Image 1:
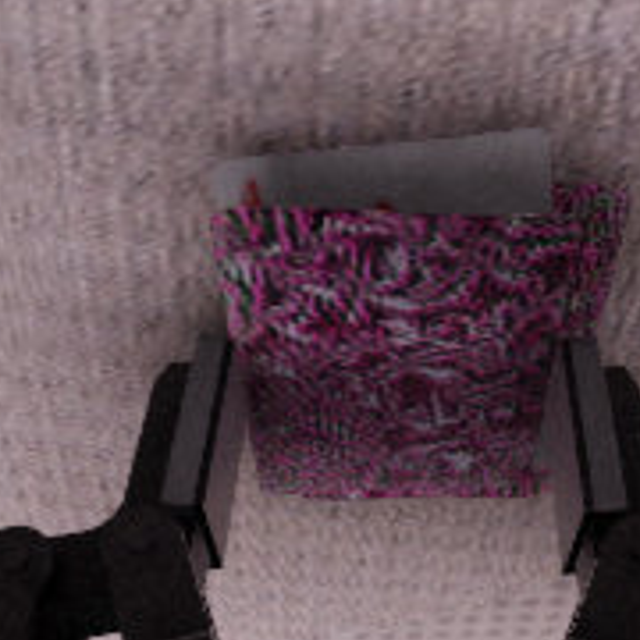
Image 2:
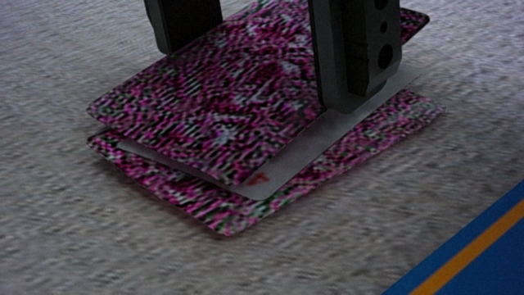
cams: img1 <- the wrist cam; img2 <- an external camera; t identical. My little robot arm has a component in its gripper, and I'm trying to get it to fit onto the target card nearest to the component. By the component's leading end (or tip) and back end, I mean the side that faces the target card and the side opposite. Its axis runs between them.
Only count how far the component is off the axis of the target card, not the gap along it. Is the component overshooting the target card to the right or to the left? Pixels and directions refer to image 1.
left

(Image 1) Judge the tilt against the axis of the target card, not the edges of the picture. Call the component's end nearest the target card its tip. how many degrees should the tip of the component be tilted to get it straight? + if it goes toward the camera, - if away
-10°

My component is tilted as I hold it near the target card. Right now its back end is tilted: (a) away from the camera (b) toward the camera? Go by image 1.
a
